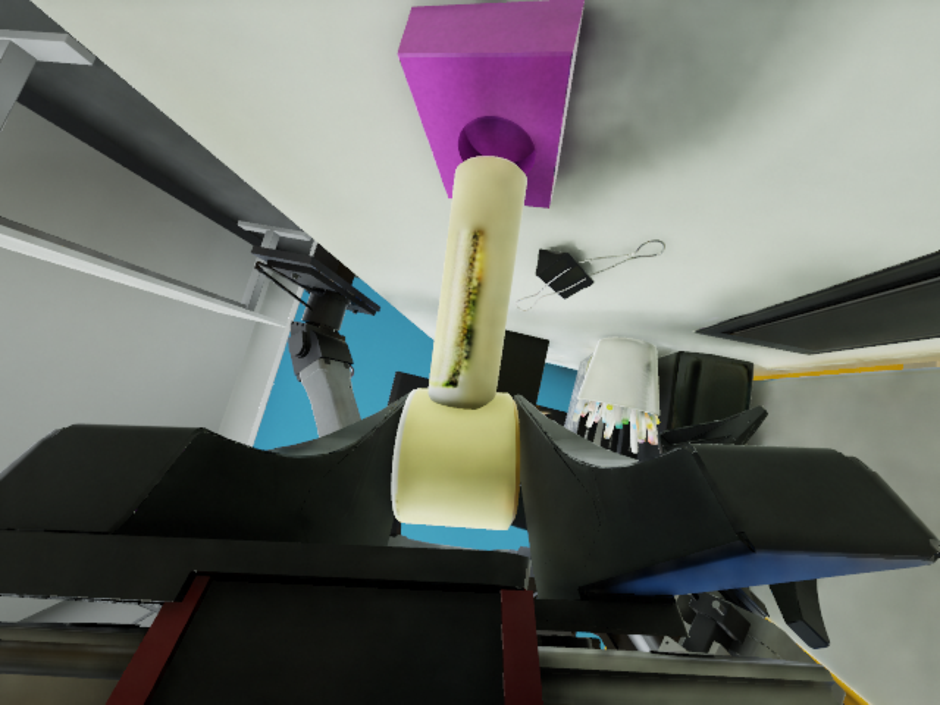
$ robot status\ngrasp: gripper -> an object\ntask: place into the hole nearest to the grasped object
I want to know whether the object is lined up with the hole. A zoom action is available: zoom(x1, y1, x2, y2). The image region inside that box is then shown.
zoom(240, 50, 670, 480)
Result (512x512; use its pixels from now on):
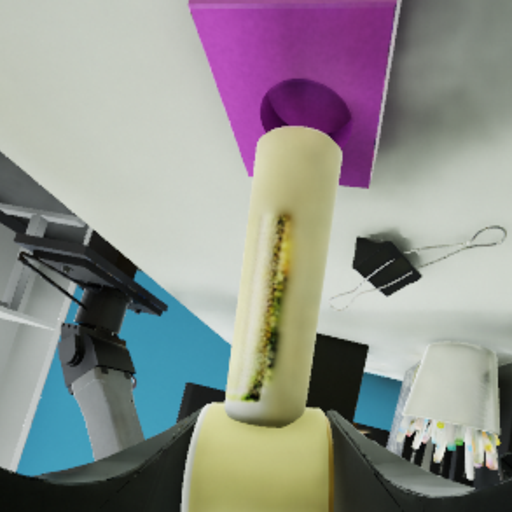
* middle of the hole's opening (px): [305, 123]

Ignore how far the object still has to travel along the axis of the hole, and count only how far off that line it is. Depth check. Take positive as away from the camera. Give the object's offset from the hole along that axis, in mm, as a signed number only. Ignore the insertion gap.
-2.7

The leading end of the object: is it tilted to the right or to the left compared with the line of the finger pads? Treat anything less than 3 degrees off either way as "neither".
right

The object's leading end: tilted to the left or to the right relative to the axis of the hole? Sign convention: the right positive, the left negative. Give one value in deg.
-9

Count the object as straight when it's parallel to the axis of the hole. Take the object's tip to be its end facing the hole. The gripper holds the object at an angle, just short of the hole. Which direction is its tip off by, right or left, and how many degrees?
Left, 9 degrees
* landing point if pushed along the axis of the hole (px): [305, 117]
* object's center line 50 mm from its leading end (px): [285, 286]
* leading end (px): [298, 146]

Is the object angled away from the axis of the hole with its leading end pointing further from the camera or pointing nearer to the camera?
nearer

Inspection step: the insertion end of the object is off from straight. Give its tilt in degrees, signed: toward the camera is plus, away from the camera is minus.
13°
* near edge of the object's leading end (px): [305, 123]
